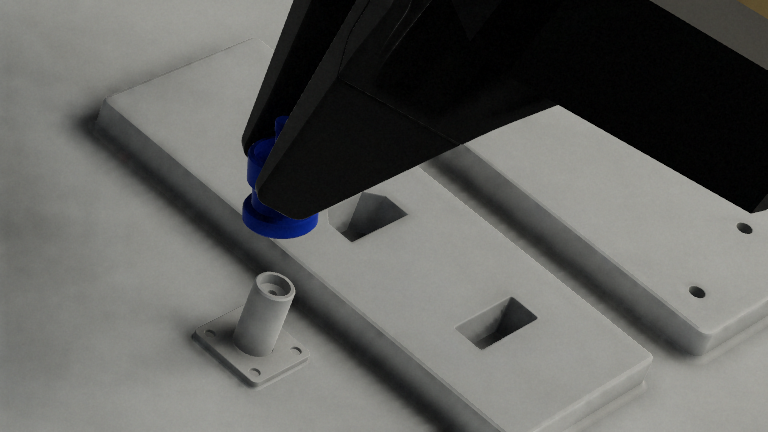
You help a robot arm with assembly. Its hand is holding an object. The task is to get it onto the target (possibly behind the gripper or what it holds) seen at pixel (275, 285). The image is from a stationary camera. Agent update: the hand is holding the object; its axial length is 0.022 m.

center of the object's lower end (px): (280,220)
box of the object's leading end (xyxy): [241, 200, 318, 240]
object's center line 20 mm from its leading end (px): (284,129)
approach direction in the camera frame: [-0.31, 0.75, 0.58]
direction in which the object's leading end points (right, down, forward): [-0.06, 0.85, 0.52]
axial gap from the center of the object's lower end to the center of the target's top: 14.4 mm
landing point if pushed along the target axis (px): (258,275)
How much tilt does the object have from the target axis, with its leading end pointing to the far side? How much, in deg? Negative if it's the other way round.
-3
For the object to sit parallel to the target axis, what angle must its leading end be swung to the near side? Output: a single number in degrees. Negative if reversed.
-3
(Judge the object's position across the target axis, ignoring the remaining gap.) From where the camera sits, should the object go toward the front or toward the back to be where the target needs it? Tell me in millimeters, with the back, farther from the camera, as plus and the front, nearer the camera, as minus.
-0.9 mm
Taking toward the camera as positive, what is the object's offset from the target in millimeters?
-0.9 mm
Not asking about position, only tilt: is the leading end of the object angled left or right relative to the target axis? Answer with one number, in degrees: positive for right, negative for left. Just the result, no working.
+16
